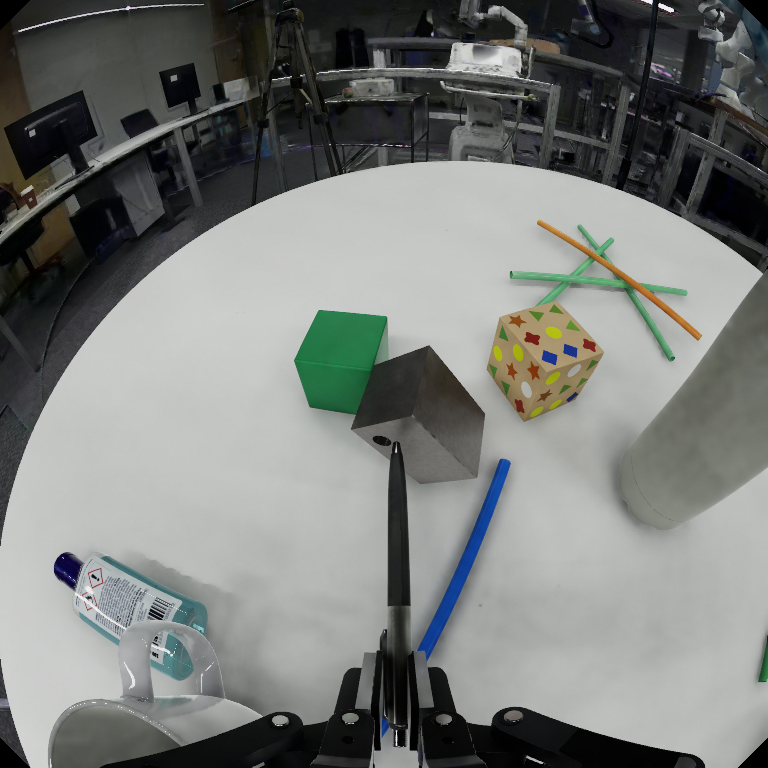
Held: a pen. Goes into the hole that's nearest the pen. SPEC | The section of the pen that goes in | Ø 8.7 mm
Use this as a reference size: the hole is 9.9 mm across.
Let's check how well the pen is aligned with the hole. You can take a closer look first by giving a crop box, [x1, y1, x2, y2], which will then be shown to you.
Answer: [360, 410, 460, 510]
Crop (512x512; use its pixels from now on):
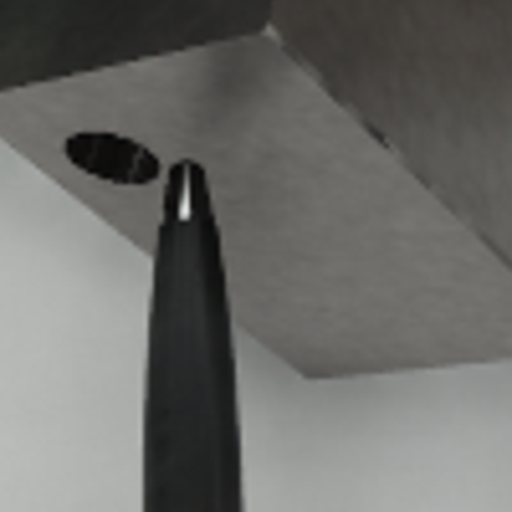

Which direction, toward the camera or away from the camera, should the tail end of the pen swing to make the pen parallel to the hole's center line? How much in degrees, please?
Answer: Away, 5°

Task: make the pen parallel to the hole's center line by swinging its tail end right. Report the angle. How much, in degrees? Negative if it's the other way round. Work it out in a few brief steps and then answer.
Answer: Leading end at [186, 167]
30 mm back along its center line: [192, 460]
If it were straight, that would be at [105, 458]
The difference has a component of 83.0 px right
At about 11.64 px/mm, that's 83.0 / 11.64 = 7.1 mm
Its tail end leans asin(7.1 / 30) = 14° that way, so its leading end points left
Answer: -14

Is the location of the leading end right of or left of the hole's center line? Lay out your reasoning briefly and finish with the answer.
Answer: Leading end at [186, 167], hole at [112, 158]
Gap along the axis ≈ 3.4 mm
Pushed straight in, it lands at [194, 137]
Its miss has a component of 73.2 px right
Scale that way ≈ 10.32 px/mm
Offset = 73.2 / 10.32 = 7.1 mm
Answer: Right

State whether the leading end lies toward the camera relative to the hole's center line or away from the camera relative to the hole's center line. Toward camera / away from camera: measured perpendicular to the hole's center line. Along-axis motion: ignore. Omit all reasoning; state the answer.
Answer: Toward

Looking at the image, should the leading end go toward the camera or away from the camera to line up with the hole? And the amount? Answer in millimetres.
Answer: Away, 8.8 mm

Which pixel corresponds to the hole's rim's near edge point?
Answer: [118, 135]

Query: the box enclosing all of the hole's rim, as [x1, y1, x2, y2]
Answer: [64, 131, 160, 184]

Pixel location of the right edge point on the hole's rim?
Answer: [160, 172]

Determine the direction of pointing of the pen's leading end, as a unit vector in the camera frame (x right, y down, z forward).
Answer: [0.00, -0.75, 0.66]
